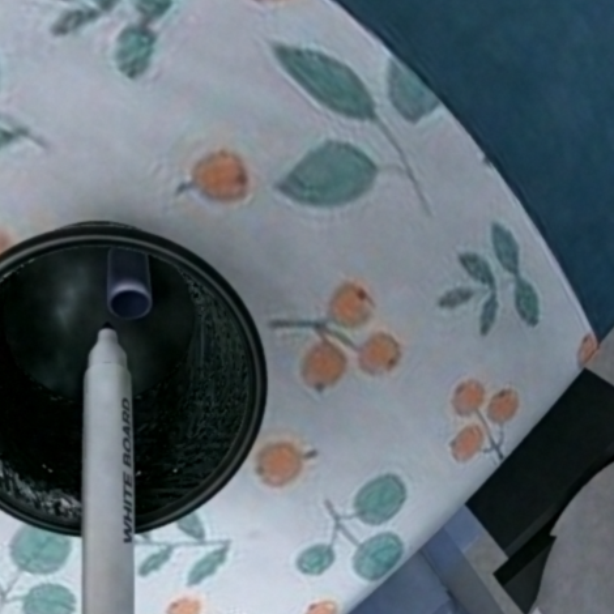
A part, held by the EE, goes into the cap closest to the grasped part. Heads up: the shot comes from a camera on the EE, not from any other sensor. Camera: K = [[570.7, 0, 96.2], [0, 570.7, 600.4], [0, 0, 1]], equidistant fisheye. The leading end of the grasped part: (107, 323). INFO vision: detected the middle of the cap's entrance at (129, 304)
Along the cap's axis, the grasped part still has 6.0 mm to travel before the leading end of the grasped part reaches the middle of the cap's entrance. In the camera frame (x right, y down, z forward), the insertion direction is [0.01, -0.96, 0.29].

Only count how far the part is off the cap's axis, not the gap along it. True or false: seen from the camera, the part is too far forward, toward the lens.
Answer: False
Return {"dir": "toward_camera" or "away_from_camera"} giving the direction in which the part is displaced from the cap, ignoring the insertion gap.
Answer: {"dir": "away_from_camera"}
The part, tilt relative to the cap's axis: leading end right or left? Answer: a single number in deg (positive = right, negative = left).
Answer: 0
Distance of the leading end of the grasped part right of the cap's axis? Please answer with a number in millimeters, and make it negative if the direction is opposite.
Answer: -8.2
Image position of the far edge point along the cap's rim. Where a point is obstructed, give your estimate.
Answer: (129, 317)
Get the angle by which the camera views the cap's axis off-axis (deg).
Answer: 44 degrees
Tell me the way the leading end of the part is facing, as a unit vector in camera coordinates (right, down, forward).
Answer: [0.01, -0.95, 0.31]
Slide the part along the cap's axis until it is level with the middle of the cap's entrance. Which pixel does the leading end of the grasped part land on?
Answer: (107, 312)
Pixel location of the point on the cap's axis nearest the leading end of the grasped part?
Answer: (130, 315)
